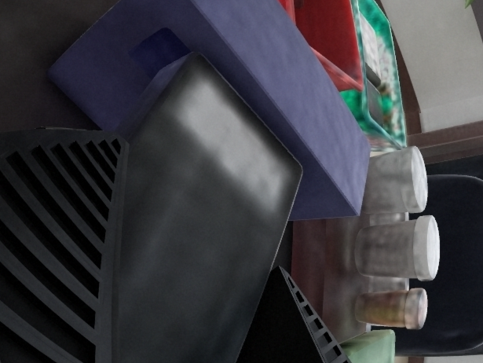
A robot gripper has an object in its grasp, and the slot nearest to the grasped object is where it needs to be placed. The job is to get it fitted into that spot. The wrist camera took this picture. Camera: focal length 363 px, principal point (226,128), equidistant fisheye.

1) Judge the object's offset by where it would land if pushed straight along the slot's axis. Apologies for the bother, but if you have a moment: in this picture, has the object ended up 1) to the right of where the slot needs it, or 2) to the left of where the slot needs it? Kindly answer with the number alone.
1

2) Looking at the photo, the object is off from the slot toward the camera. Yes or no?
Yes

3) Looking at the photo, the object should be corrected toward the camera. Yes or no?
No

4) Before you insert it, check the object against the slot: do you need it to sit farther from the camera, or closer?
Farther
